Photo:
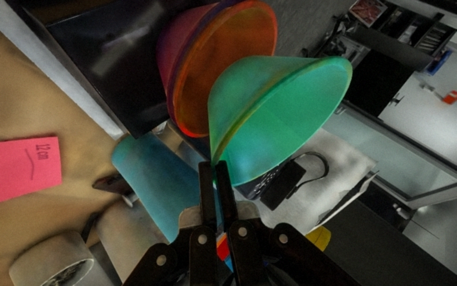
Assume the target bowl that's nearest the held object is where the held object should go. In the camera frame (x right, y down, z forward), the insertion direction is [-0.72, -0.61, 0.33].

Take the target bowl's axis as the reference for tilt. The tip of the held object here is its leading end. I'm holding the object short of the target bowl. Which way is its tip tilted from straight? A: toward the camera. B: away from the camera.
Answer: B

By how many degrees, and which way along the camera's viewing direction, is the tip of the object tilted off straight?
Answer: 11° away from the camera

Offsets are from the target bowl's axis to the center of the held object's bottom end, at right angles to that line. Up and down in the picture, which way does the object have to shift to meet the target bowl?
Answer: Up

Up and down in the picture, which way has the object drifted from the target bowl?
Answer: Down

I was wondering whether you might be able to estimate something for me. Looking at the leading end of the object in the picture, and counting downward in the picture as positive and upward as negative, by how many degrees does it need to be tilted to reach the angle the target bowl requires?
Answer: +9°

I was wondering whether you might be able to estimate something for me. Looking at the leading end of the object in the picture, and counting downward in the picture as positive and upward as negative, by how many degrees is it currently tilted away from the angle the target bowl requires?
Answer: -9°

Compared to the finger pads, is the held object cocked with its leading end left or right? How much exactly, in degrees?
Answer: Left, 23 deg
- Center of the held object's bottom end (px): (239, 90)
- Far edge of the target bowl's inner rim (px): (251, 96)
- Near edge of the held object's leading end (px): (218, 74)
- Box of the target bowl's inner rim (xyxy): [180, 7, 274, 133]
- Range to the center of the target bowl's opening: 18.2 cm
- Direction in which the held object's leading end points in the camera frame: [-0.54, -0.71, 0.45]
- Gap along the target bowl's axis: 10 mm
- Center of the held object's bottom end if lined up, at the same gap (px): (240, 87)
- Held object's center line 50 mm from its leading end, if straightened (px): (287, 124)
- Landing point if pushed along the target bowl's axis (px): (230, 84)
